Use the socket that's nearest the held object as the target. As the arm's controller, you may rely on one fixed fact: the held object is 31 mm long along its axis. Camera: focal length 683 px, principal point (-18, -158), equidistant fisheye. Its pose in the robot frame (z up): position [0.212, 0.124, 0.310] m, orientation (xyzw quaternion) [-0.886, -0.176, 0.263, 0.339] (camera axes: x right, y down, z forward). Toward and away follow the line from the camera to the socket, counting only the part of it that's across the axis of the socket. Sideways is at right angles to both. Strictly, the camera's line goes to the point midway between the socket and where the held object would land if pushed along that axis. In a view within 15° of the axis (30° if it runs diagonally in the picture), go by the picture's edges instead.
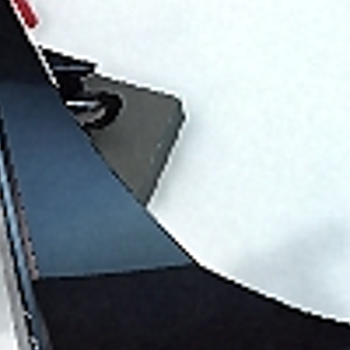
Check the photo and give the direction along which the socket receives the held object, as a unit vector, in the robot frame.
[0.00, 0.00, -1.00]
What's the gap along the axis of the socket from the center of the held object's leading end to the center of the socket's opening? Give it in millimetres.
Can't tell exactly from this far: probably 1 to 33 mm. A closer look would help.
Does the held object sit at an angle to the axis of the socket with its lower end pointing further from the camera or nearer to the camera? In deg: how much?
0 degrees
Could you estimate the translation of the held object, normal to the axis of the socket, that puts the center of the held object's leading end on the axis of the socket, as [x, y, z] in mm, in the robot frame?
[3.6, 7.1, 0.0]
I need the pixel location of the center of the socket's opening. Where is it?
(101, 109)
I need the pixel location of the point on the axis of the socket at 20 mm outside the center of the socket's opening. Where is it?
(91, 91)
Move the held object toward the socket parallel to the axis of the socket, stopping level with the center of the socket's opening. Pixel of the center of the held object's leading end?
(87, 120)
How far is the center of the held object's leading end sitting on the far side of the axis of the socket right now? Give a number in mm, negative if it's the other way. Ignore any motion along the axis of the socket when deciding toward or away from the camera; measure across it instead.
-1
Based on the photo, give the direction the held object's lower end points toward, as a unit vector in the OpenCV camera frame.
[0.35, 0.69, 0.63]
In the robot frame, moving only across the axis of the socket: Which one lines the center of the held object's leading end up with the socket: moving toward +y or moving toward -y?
+y
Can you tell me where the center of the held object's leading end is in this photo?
(84, 114)
